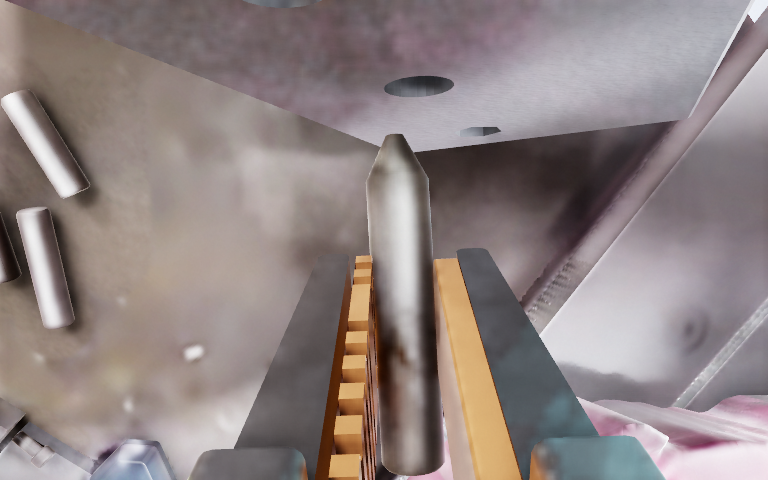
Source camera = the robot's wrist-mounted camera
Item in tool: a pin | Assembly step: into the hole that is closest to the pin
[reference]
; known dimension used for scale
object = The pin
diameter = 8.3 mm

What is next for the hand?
Move the pin 3.5 mm right and 2.2 mm toward the camera. Then slide it straight in.
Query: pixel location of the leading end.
(394, 135)
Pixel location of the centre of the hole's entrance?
(418, 87)
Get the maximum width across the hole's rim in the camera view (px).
71 px
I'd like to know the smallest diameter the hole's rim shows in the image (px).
21 px
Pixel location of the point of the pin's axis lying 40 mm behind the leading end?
(412, 436)
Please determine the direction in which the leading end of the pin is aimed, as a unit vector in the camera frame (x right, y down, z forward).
[-0.06, -1.00, 0.03]
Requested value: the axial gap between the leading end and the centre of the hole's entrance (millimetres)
5.7 mm
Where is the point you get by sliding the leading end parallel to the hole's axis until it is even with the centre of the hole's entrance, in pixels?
(392, 93)
